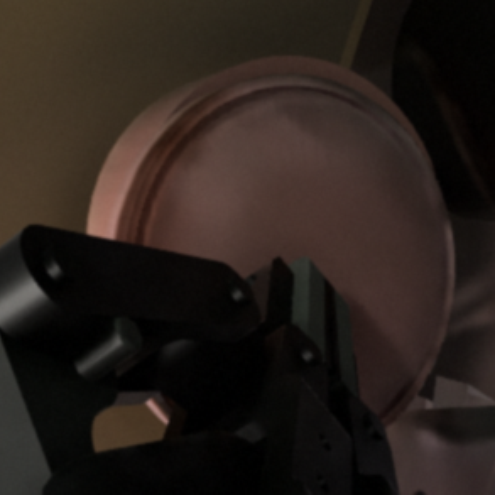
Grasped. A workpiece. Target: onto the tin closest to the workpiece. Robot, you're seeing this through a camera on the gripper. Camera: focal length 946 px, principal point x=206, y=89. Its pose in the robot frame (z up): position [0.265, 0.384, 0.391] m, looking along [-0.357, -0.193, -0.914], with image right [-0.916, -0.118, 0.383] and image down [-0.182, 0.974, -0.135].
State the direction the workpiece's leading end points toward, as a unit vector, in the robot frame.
[0.03, 0.03, -1.00]

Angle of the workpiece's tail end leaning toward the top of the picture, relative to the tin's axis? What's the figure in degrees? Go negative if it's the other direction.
1.3

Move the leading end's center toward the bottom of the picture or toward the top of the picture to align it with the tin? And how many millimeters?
Up, 7 mm

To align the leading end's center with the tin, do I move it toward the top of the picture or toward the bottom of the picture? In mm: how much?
Up, 7 mm

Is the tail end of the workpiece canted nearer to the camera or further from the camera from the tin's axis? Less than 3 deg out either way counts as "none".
none

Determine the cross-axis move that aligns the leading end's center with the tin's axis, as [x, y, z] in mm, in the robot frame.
[-6.2, -7.6, 0.0]

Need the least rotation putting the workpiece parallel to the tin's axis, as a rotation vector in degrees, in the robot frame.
[-1, 2, 0]

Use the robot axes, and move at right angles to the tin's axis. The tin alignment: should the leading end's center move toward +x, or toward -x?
-x

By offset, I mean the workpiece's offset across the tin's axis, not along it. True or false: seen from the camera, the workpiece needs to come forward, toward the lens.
False
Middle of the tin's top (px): x=297, y=234
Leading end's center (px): x=278, y=263
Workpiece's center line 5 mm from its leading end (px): x=289, y=263
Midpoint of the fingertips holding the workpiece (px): x=287, y=317
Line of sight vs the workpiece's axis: 28.6 deg
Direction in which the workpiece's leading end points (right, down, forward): [-0.41, 0.15, 0.90]
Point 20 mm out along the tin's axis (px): x=339, y=235
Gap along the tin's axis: 4 mm
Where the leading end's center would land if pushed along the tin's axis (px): x=271, y=263
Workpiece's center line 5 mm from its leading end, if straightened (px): x=288, y=264
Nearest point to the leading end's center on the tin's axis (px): x=305, y=234
